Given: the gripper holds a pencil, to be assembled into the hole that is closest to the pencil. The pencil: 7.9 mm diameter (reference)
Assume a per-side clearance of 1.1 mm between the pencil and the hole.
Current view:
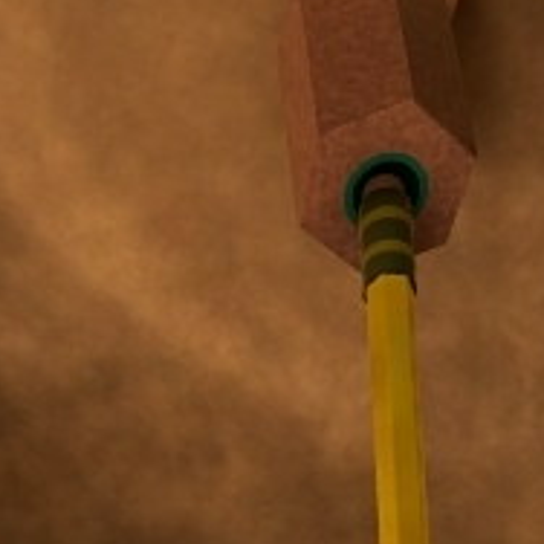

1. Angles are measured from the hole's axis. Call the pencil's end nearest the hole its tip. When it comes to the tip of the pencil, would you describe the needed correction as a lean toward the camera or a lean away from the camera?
Away

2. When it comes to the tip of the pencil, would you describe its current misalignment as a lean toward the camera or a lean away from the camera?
Toward

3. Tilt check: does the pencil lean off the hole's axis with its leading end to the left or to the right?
right

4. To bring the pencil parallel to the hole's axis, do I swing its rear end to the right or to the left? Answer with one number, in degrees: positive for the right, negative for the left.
5

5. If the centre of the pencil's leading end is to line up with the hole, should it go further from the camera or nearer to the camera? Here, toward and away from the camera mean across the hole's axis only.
further

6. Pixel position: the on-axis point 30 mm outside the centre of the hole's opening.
(410, 346)

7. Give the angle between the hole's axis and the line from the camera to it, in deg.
38

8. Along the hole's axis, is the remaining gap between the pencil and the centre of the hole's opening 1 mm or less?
yes

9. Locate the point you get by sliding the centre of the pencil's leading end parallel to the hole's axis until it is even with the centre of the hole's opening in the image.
(383, 185)

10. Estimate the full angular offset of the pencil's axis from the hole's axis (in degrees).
10
